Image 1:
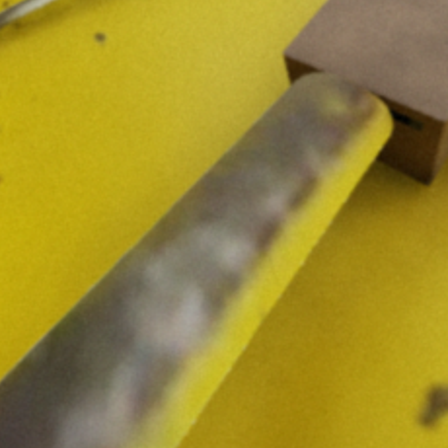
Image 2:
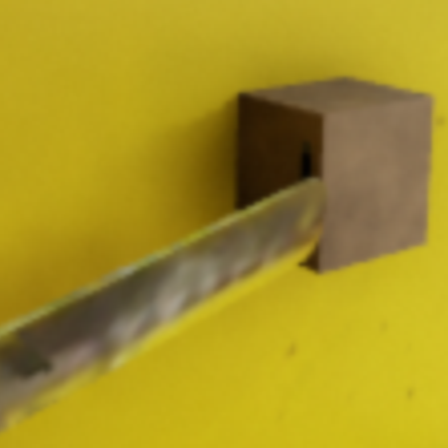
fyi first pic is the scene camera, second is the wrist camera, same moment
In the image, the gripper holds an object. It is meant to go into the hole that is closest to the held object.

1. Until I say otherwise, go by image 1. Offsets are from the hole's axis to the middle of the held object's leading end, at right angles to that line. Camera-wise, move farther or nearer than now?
Farther
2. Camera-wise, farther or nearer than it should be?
Nearer
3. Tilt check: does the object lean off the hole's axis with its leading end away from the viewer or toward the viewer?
Away
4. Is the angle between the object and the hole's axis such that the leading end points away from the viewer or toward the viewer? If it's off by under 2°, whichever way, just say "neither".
Away
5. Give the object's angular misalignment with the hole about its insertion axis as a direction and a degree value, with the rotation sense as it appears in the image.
clockwise 11 deg
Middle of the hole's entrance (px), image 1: [361, 100]
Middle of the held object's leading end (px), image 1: [356, 87]
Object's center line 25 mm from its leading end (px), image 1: [273, 185]
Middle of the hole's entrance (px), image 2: [305, 198]
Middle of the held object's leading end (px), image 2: [322, 211]
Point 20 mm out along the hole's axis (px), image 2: [224, 216]
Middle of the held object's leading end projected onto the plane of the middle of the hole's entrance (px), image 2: [330, 209]
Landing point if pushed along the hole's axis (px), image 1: [363, 79]
